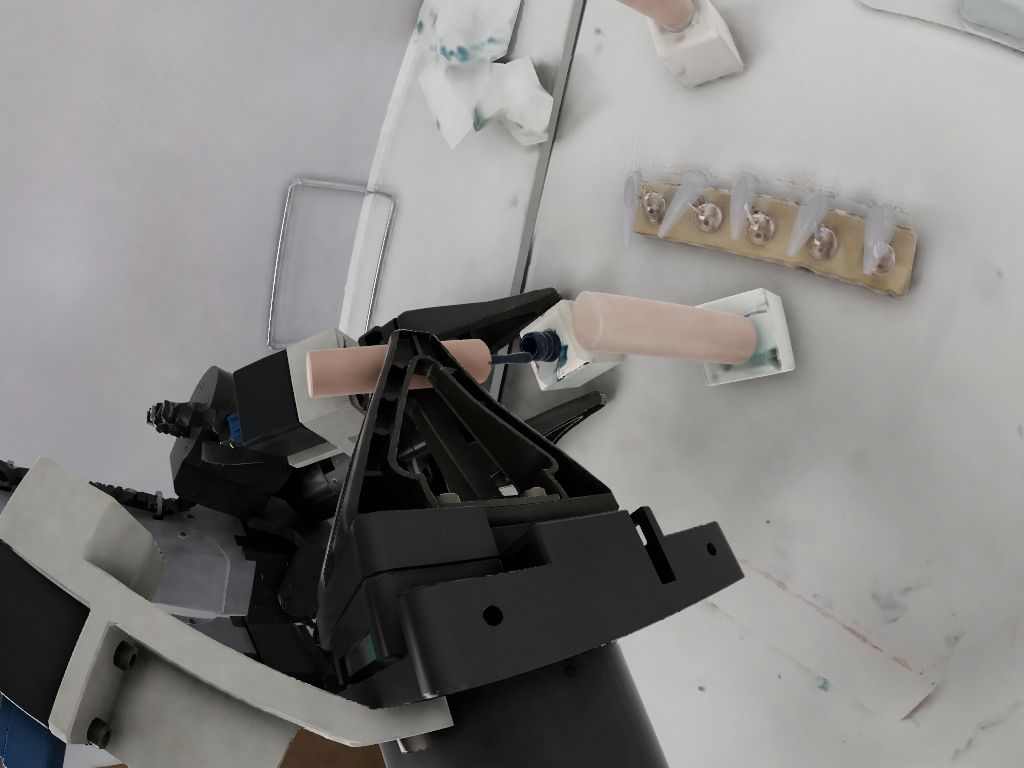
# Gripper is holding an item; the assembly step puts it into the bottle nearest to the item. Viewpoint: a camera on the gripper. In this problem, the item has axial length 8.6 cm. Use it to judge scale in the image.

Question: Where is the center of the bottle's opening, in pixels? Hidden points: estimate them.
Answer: (528, 346)
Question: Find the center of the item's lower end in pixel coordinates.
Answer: (530, 357)
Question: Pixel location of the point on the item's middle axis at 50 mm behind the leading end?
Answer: (415, 365)
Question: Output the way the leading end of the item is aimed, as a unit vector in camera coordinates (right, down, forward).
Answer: [0.76, -0.09, 0.65]
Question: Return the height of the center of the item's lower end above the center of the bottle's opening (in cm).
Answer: 0.5 cm
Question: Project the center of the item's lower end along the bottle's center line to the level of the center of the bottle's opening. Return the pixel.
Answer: (539, 357)
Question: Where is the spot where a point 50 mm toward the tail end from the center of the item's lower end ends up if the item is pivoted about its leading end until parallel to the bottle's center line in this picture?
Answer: (419, 362)
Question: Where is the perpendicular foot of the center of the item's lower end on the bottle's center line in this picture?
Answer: (519, 346)
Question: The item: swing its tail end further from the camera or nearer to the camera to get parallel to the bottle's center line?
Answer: Nearer
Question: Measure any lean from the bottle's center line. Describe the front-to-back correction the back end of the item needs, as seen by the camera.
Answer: Leaning toward the camera
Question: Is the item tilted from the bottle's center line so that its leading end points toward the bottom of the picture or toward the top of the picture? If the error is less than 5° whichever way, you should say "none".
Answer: none
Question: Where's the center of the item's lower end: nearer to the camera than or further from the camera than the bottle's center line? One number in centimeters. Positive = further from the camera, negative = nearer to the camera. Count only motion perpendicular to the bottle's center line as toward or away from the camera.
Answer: -0.6
